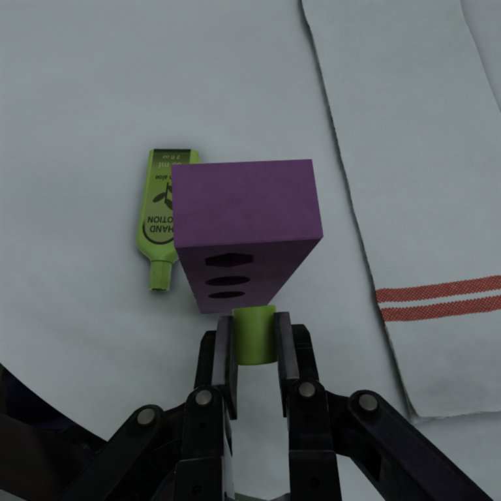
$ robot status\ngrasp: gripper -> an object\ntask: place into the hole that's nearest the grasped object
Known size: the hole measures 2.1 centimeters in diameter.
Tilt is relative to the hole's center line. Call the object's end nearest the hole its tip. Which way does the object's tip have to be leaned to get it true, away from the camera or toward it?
Away

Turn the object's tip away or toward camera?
away

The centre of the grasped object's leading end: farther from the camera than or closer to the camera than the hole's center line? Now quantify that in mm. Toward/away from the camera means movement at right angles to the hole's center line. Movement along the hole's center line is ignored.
Unclear from this view: somewhere between 7.0 mm closer and 3.0 mm farther. A closer look or another angle would help.

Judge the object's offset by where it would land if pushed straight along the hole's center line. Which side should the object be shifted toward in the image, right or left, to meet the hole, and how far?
Left, 10.9 mm

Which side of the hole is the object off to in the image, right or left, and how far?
Right, 10.9 mm

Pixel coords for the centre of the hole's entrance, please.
(227,281)

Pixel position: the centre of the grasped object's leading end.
(253,306)

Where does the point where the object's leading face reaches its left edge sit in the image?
(232,309)

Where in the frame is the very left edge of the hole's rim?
(205,283)

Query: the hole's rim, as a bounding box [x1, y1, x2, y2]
[204, 276, 250, 285]

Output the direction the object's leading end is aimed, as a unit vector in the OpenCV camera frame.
[-0.10, -0.98, 0.18]

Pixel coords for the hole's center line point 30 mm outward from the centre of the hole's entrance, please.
(232,348)

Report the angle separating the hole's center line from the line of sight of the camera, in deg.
78.3

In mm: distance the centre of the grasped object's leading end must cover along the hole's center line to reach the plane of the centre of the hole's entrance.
13.0 mm

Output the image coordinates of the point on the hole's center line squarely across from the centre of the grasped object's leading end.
(229,309)

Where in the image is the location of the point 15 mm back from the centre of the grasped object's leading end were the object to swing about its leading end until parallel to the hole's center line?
(257,341)

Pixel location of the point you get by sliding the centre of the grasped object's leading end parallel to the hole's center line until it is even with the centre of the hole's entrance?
(251,278)
